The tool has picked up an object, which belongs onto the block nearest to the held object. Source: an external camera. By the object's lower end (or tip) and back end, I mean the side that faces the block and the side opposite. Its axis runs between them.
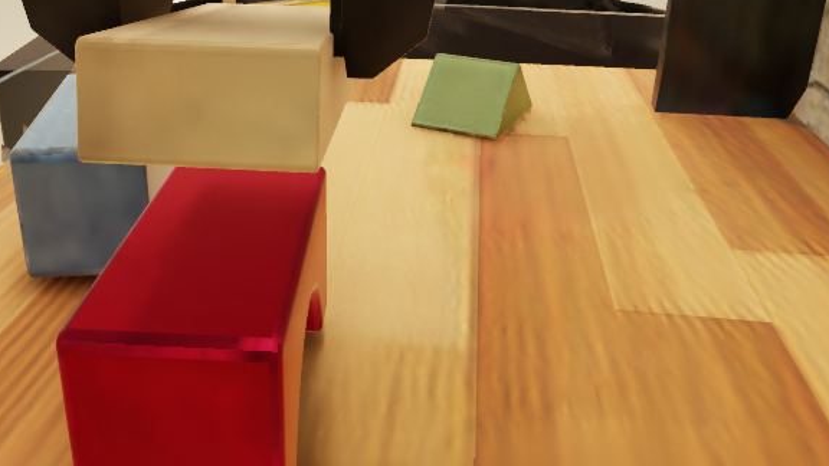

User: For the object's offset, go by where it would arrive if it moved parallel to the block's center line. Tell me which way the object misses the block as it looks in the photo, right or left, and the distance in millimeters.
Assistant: Right, 5.6 millimeters
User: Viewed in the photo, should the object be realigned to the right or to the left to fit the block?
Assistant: Left
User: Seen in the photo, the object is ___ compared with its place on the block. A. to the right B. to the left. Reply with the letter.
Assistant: A
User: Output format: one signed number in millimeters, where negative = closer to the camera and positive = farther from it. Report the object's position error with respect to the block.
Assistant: -8.0
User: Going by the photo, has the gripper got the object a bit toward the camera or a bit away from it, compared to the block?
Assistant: A bit toward the camera, 8.0 mm.
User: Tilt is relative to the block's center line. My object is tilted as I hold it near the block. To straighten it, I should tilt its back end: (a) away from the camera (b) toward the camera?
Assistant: b
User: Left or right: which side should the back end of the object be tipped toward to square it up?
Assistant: Left
